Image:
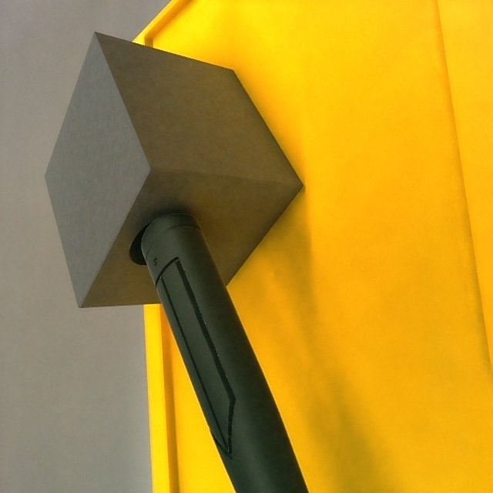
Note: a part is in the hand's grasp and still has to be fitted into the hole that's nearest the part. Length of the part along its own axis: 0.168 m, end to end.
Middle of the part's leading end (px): (167, 230)
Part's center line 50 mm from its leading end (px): (234, 398)
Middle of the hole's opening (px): (161, 241)
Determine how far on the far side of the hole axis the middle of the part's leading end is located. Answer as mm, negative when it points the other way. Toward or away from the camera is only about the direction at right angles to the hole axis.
-5
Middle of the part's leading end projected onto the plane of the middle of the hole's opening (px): (166, 228)
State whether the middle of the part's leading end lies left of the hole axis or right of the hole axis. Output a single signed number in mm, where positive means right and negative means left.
3
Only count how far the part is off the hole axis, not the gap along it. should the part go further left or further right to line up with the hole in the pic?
further left
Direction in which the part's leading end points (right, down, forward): [-0.38, -0.77, 0.52]
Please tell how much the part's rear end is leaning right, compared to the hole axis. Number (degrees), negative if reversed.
-0.1
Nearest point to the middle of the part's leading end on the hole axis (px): (162, 244)
